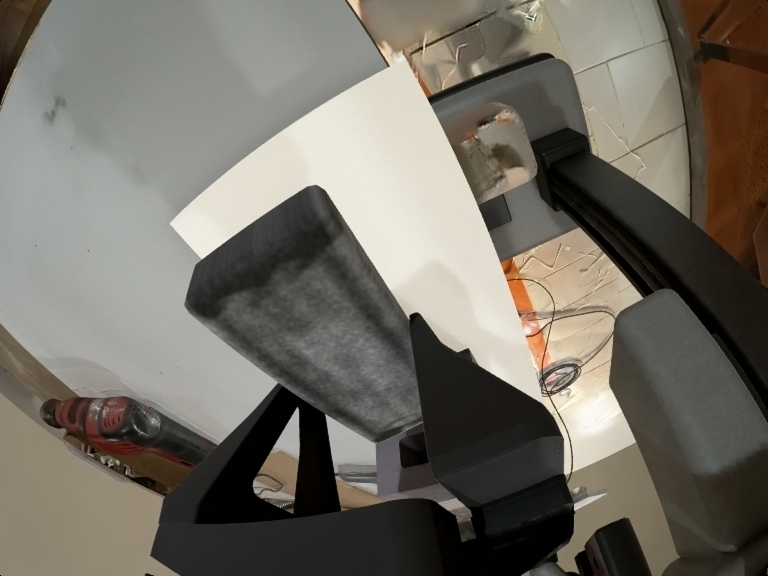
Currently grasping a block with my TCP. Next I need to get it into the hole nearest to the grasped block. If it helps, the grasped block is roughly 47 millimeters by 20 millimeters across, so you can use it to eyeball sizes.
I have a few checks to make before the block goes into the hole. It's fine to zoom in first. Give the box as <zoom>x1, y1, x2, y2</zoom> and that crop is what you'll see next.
<zoom>140, 180, 510, 550</zoom>
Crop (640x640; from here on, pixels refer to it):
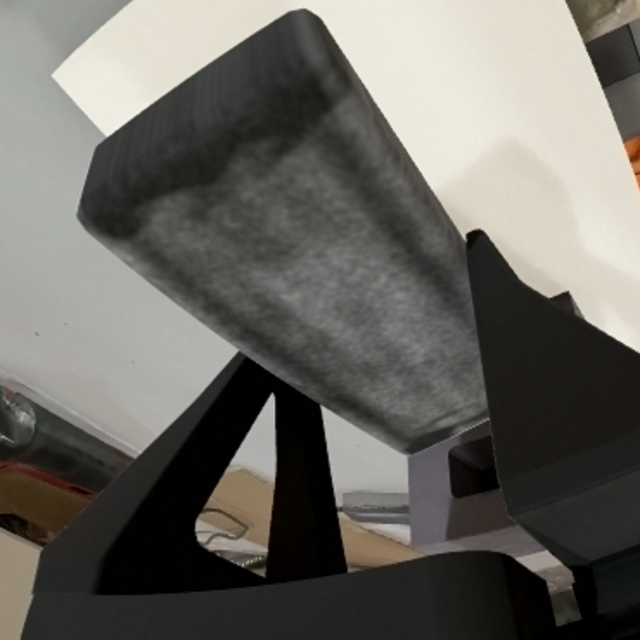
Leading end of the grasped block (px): (467, 399)
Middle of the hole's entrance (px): (511, 456)
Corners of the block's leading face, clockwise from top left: (392, 405), (524, 337), (551, 389), (409, 459)
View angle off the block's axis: 29°
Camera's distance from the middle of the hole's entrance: 20.1 cm
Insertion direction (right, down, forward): [0.49, 0.66, 0.56]
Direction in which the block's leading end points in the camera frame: [0.41, 0.62, 0.66]
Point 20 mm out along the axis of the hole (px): (488, 436)
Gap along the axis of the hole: 39.4 mm
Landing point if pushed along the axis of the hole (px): (518, 444)
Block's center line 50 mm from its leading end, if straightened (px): (372, 308)
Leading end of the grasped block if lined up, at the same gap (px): (460, 413)
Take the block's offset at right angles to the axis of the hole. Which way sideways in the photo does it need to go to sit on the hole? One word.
left
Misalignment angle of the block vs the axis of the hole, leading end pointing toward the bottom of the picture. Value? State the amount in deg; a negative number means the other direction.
-6
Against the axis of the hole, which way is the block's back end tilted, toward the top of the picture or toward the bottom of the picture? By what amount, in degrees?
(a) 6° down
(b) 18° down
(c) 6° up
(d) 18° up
a
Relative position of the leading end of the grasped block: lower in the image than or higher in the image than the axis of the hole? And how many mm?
Higher, 3.9 mm
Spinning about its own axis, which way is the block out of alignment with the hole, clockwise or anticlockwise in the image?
It's out anticlockwise.
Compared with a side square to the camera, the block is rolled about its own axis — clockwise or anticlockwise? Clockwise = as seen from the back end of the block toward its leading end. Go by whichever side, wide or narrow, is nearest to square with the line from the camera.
Clockwise
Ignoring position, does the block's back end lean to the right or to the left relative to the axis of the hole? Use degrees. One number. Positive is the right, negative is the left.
5
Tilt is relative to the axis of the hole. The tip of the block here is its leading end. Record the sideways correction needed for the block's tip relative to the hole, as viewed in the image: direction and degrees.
Right, 5°
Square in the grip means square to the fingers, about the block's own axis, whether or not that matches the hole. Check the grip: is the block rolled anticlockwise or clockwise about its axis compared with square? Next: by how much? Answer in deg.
Anticlockwise, 7°
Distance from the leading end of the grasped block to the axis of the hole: 4.7 mm
